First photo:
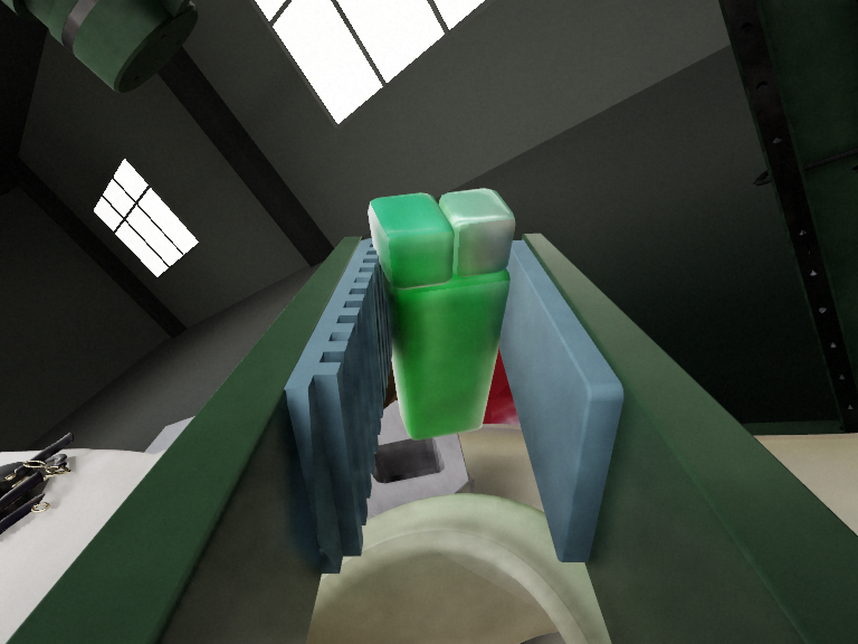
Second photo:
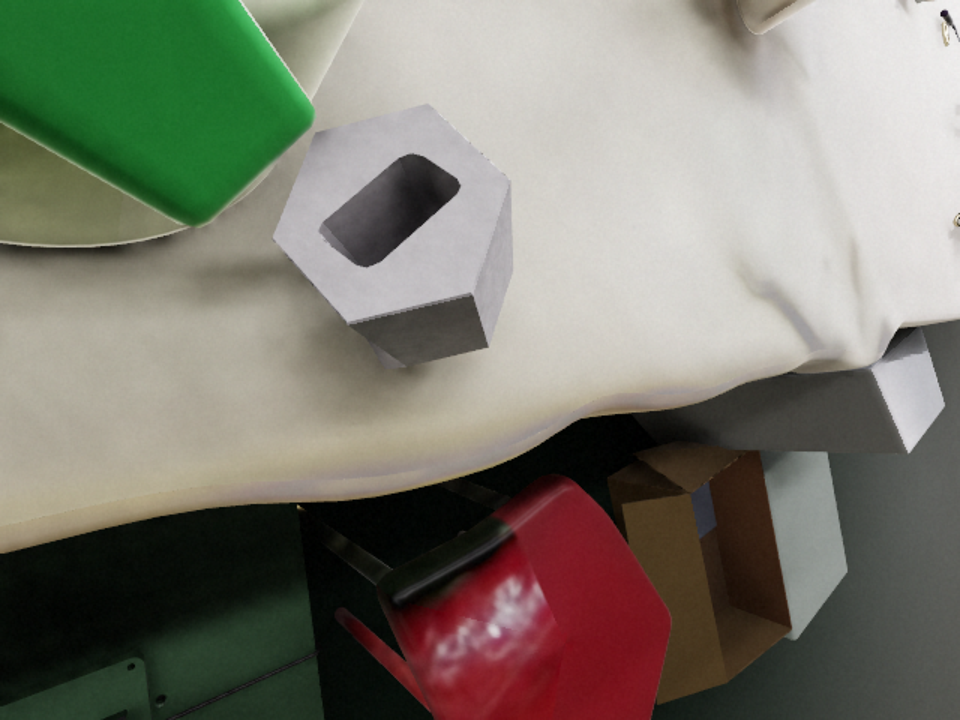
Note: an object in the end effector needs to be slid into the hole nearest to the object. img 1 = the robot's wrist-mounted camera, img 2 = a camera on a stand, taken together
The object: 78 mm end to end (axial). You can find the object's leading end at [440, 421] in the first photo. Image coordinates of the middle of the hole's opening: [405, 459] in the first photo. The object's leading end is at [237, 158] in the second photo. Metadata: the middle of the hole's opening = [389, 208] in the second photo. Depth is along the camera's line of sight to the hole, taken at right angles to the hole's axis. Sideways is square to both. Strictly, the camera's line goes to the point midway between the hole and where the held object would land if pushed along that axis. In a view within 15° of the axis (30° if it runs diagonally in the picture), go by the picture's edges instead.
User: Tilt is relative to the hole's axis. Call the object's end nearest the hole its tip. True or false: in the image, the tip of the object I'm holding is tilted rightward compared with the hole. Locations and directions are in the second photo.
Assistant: True
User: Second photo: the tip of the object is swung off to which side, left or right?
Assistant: right
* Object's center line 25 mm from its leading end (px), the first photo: [443, 380]
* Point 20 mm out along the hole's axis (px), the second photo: [350, 137]
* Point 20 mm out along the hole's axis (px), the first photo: [397, 437]
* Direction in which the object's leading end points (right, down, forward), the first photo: [0.00, 0.58, 0.81]
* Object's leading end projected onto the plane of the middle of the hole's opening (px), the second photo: [328, 252]
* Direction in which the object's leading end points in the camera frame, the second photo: [0.15, 0.15, 0.98]
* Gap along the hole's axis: 28.0 mm
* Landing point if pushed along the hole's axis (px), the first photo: [444, 454]
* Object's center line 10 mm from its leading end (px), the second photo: [172, 102]
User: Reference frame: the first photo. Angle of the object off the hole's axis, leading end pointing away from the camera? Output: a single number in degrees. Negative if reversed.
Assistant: 1
